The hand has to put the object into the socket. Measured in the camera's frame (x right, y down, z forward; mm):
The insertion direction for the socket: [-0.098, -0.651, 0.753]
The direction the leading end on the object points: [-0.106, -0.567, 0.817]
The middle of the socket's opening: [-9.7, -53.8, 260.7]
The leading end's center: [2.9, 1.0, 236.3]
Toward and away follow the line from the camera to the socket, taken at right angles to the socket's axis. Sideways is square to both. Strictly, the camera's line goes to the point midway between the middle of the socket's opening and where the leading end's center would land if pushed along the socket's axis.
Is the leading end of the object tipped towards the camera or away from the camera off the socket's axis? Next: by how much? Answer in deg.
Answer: 6 deg away
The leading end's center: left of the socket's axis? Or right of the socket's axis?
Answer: right
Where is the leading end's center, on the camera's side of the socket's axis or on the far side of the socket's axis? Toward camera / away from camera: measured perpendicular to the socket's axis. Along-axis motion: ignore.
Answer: far side
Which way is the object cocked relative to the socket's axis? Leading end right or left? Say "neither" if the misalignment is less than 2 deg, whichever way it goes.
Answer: neither
